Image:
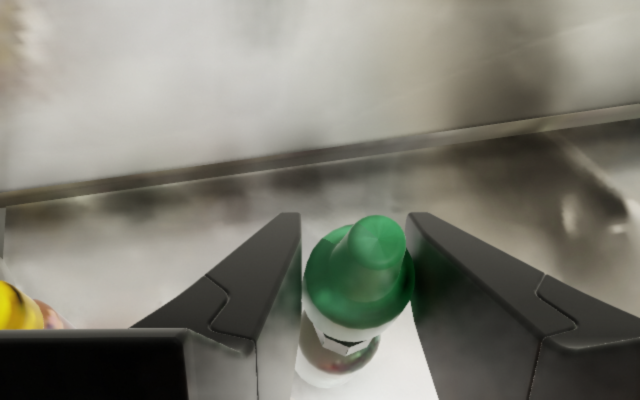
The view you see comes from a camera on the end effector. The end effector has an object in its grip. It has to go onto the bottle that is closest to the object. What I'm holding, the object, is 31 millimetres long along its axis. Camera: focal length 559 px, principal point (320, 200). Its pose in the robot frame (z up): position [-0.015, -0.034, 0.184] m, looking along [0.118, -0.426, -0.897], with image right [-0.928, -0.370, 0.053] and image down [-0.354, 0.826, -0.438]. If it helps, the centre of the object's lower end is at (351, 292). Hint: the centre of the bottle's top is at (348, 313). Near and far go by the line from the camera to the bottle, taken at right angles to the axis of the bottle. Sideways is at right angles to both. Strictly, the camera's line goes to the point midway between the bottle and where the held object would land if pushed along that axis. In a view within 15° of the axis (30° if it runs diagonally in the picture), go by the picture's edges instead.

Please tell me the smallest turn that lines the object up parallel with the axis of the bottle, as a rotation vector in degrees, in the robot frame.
[2, -1, 0]
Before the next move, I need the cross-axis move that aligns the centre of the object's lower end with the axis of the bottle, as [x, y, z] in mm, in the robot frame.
[-0.8, -2.7, 0.0]
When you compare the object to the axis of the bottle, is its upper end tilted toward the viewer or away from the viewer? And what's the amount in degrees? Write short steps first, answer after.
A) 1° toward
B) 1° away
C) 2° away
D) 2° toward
If it were straight, the object would be seen about 18° from end-on
It's seen about 16° from end-on
Its upper end leans 18 - 16 = 2° toward the viewer, so its leading end points away from the viewer
=> D
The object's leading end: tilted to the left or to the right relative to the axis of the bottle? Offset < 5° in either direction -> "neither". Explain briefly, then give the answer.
Leading end at (351, 292)
30 mm back along its center line: (367, 238)
If it were straight, that would be at (372, 234)
The difference has a component of 3.4 px to the left
At about 6.67 px/mm, that's 3.4 / 6.67 = 0.5 mm
Its upper end leans asin(0.5 / 30) = 1° that way, so its leading end points to the right
=> neither
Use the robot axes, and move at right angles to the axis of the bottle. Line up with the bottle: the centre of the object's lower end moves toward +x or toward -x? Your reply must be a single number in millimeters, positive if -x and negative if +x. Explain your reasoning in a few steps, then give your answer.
Move to the right ≈ 0.8 mm, along [-1.00, -0.01, 0.00]
Move away from the viewer ≈ 2.7 mm, along [0.01, -1.00, 0.00]
x: 0.8 × -1.0 + 2.7 × 0.01 = -0.8 mm
=> +0.8
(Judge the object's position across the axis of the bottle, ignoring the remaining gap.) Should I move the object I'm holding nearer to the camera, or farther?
I should move it farther.
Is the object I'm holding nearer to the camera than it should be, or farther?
It's nearer than it should be.
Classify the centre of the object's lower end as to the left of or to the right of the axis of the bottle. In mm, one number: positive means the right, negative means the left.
-0.8
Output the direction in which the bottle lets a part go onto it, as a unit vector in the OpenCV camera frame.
[-0.05, 0.44, 0.90]
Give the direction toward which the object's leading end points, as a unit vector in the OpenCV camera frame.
[-0.03, 0.42, 0.91]
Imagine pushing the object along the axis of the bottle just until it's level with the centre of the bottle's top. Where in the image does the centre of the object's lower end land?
(341, 322)
